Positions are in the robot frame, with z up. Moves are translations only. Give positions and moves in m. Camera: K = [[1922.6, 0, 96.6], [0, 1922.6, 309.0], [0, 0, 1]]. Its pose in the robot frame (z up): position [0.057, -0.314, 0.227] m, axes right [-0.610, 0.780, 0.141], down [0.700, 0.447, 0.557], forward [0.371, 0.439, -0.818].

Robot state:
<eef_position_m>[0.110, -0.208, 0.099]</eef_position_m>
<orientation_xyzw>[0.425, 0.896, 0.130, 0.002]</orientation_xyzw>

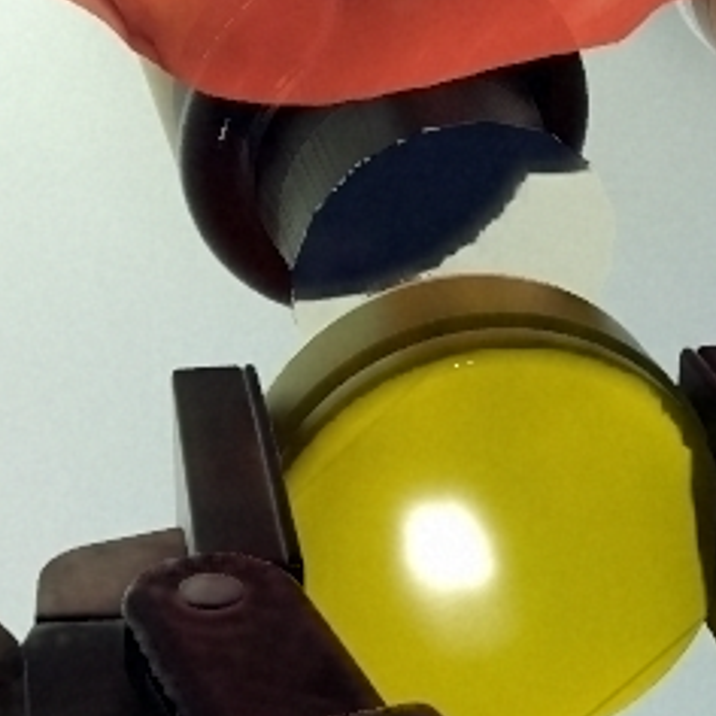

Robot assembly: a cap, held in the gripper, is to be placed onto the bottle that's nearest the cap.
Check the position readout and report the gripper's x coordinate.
0.110 m
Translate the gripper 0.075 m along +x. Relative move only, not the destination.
[0.075, 0.000, 0.000]
